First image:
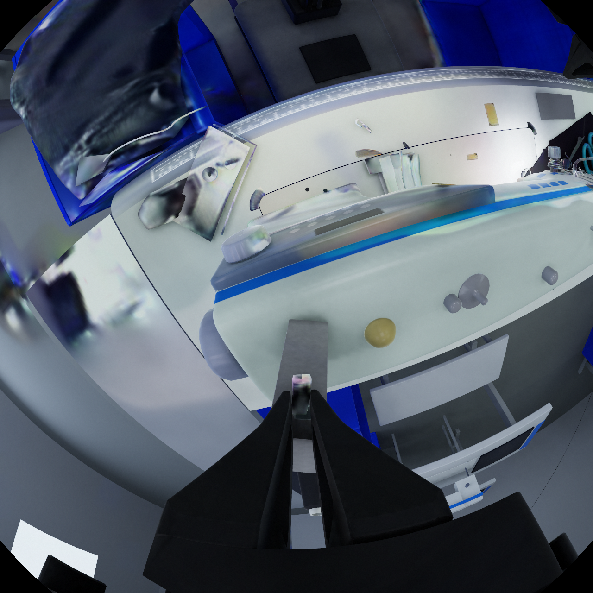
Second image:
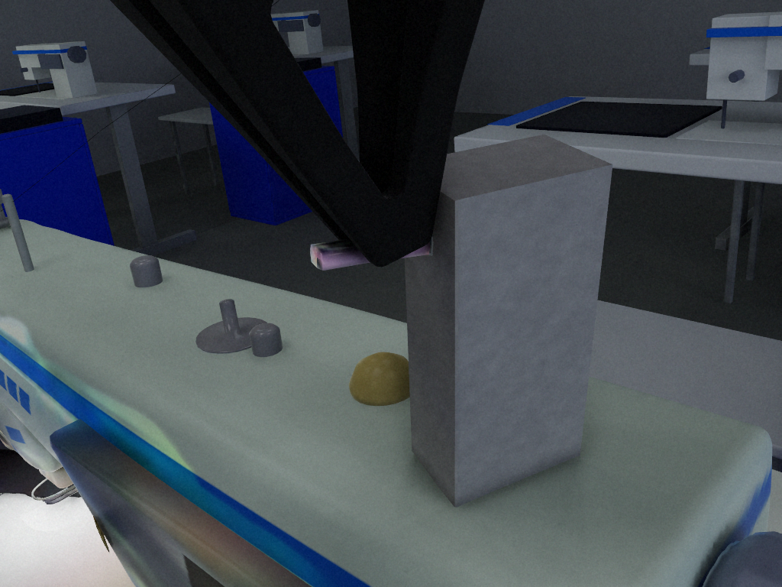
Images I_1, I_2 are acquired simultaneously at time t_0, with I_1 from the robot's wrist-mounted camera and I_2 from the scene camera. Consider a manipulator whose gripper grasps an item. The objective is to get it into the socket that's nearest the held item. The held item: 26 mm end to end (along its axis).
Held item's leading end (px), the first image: [299, 410]
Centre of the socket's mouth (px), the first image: [306, 412]
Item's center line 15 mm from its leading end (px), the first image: [300, 393]
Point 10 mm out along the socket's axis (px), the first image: [307, 400]
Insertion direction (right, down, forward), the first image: [-0.04, 0.86, 0.51]
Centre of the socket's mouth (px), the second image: [420, 235]
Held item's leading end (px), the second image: [423, 241]
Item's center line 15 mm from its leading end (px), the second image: [363, 250]
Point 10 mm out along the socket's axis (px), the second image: [381, 245]
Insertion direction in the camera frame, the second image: [0.90, -0.24, 0.35]
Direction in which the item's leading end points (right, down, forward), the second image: [0.90, -0.16, 0.40]
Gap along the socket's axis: 0.09 cm
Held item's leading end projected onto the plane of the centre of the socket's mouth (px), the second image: [427, 241]
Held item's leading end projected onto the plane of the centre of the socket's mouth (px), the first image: [299, 411]

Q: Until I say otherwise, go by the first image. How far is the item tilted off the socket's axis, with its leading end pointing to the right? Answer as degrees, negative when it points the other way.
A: 0

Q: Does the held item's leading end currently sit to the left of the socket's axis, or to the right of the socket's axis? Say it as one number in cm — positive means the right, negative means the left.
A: -0.33

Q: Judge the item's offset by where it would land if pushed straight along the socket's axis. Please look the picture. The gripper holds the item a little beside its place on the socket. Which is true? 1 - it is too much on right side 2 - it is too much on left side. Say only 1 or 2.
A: 2

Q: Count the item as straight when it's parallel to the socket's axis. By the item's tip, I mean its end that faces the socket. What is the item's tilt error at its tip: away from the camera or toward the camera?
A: The tip is off by 6° away from the camera.

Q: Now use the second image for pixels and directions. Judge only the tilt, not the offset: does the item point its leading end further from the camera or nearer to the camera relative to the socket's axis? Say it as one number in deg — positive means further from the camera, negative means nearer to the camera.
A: 3

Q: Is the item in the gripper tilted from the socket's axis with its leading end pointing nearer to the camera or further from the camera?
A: Further
